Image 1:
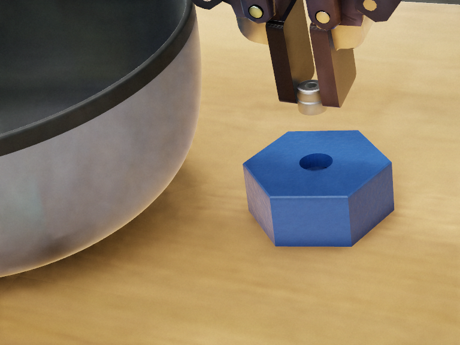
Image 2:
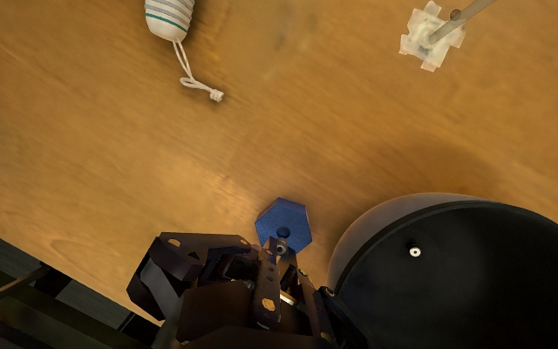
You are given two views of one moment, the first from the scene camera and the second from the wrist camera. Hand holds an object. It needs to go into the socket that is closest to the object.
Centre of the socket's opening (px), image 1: [316, 161]
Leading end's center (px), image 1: [312, 109]
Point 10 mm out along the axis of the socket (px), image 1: [313, 139]
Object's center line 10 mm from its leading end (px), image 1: [311, 85]
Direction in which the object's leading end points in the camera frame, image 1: [0.10, 0.86, 0.50]
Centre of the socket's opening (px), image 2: [283, 232]
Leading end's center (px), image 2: [281, 243]
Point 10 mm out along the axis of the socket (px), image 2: [282, 237]
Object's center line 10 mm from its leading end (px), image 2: [279, 249]
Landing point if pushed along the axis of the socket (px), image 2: [283, 229]
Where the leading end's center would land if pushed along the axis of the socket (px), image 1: [318, 165]

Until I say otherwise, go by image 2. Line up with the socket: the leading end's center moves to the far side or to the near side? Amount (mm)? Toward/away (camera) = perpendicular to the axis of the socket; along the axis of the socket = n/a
Far side, 3 mm

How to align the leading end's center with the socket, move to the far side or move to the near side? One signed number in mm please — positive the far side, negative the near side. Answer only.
3

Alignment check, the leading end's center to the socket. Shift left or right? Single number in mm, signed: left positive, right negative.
-1

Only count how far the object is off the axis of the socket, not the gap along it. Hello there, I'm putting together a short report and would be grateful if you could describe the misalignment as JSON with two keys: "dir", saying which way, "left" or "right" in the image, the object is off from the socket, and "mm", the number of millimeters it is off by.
{"dir": "left", "mm": 1}

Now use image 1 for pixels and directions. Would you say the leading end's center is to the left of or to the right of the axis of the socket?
Right

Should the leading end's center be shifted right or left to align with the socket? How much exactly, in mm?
Left, 1 mm
